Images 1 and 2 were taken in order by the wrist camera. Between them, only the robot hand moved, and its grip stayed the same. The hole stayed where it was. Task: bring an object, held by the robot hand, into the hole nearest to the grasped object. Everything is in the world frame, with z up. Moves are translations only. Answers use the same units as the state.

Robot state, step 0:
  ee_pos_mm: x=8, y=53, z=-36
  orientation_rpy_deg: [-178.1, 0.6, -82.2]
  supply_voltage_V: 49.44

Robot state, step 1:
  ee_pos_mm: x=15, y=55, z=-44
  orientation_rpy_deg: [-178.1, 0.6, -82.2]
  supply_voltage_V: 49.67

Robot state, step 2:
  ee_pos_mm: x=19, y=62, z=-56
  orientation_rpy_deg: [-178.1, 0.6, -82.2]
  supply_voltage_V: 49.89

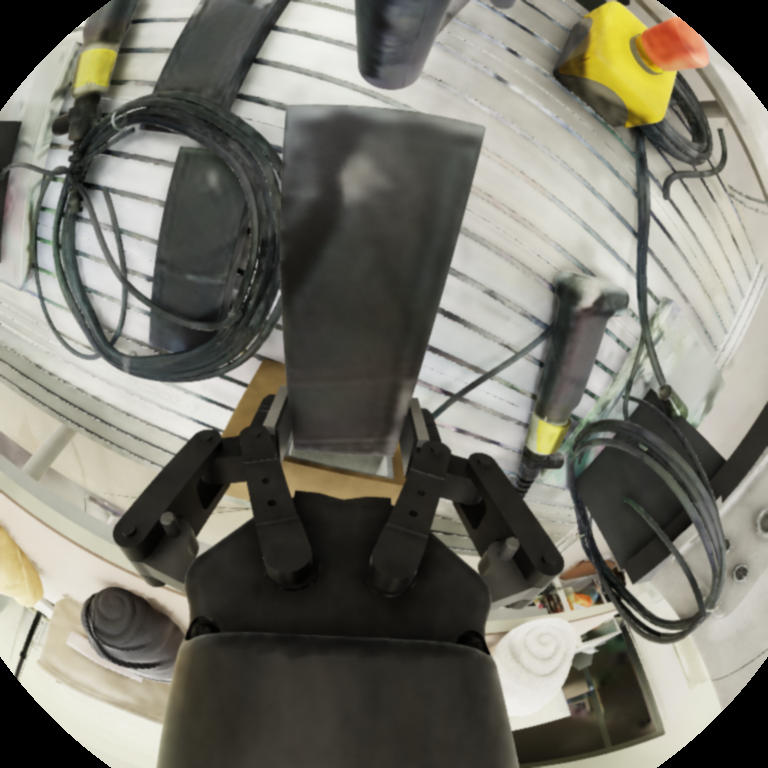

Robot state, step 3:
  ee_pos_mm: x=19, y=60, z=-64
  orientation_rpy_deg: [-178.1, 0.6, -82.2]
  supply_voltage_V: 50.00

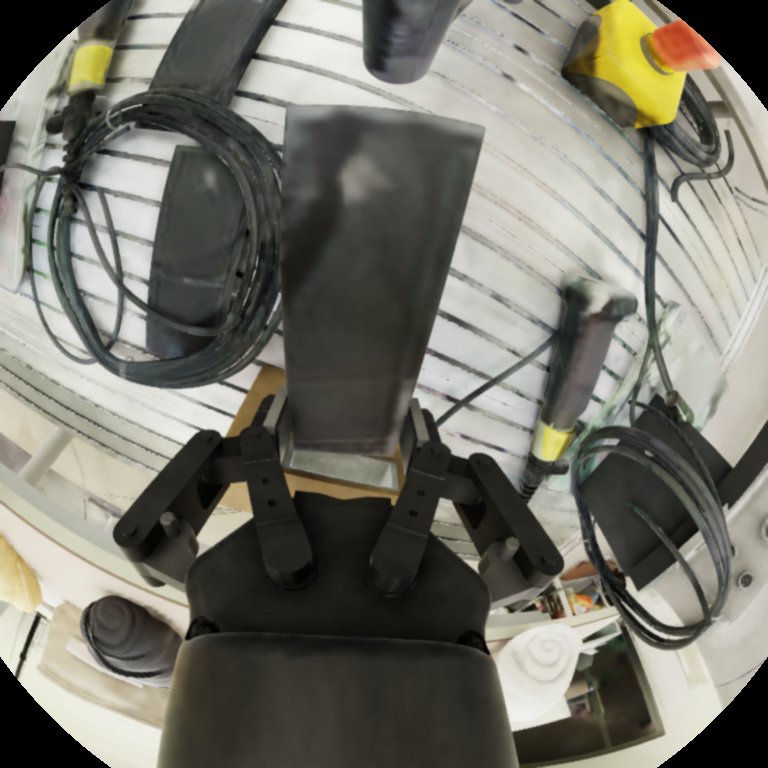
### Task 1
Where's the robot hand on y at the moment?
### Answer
60 mm
